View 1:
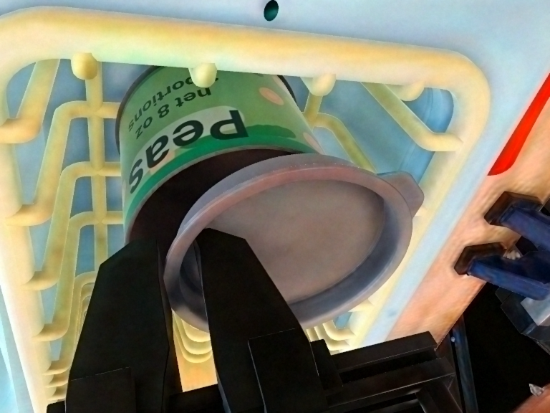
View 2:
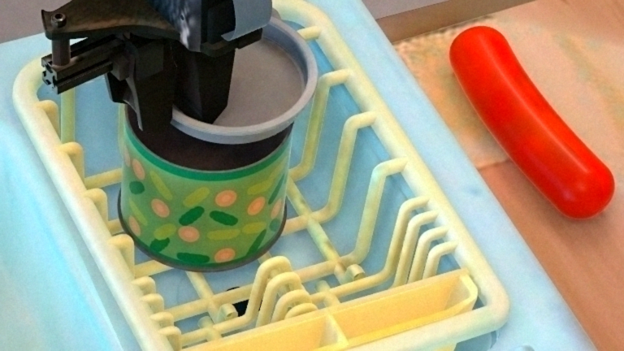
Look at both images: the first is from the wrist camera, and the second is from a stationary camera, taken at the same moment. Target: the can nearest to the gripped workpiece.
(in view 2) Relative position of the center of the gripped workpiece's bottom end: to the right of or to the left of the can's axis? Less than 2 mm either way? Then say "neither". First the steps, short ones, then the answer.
Leading end at (228, 87), can at (209, 111)
Gap along the axis ≈ 5.2 mm
Pushed straight in, it lands at (227, 96)
Its miss has a component of 16.8 px to the right
Scale that way ≈ 2.66 px/mm
Offset = 16.8 / 2.66 = 6.3 mm
Answer: Right
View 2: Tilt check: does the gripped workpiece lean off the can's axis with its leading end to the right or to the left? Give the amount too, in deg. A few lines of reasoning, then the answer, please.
Leading end at (228, 87)
10 mm back along its center line: (230, 68)
If it were straight, that would be at (230, 68)
The difference has a component of 0.0 px to the right
At about 2.69 px/mm, that's 0.0 / 2.69 = 0.0 mm
Its back end leans asin(0.0 / 10) = 0° that way
Answer: 0 degrees
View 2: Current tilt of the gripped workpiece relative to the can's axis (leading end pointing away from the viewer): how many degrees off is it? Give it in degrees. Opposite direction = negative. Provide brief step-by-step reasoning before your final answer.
If it were straight, the gripped workpiece would be seen about 45° from end-on
It's seen about 44° from end-on
Its back end leans 45 - 44 = 1° toward the viewer, so its leading end points away from the viewer
Answer: 1
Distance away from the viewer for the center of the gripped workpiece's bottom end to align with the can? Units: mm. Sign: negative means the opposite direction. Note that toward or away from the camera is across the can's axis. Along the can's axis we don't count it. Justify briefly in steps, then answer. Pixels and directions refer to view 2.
View 2: leading end at (228, 87), can at (209, 111)
View 1: leading end at (283, 239), can at (243, 239)
Let g be the gap along the axis, d the offset away from view 2's camera, and s the offset to the right in view 2
s ≈ 6.3 mm
In view 2 it looks 9.6 mm out along the axis: 0.7 g + 0.71 d = 9.6
In view 1 it looks 3.2 mm out along the axis: 0.74 g - 0.45 d + 0.5 s = 3.2
Solving: g = 5.2 mm, d = 8.4 mm
Answer: -8.4
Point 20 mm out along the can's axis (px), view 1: (260, 295)
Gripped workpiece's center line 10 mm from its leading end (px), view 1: (293, 267)
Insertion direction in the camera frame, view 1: [-0.27, -0.66, 0.71]
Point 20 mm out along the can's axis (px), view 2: (212, 73)
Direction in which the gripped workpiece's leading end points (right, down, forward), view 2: [-0.09, 0.66, 0.74]
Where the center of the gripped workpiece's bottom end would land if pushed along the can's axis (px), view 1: (278, 226)
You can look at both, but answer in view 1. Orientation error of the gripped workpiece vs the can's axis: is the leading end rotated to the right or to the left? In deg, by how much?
Right, 1 degree
